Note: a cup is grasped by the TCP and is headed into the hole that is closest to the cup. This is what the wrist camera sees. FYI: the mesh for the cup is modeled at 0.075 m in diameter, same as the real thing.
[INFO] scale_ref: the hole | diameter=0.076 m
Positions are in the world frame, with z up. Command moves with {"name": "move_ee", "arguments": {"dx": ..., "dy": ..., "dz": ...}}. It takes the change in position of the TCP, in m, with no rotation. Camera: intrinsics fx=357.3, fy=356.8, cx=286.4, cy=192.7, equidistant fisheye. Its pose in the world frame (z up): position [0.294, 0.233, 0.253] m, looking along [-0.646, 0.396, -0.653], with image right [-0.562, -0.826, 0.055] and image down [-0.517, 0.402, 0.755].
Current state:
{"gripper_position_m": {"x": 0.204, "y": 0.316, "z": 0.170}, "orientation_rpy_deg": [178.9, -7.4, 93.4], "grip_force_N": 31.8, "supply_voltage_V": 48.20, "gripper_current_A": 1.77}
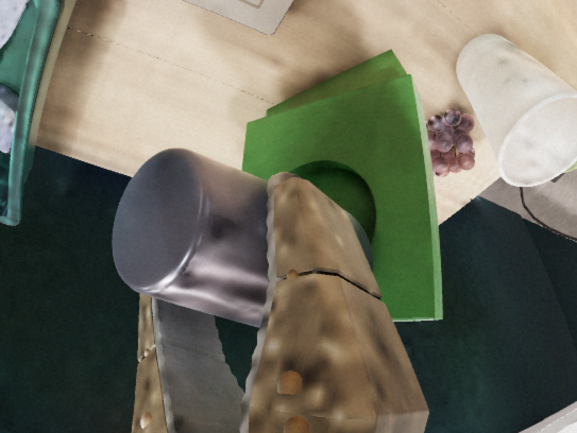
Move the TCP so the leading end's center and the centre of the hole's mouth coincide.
{"name": "move_ee", "arguments": {"dx": 0.005, "dy": -0.008, "dz": -0.024}}
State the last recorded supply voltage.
48.20 V
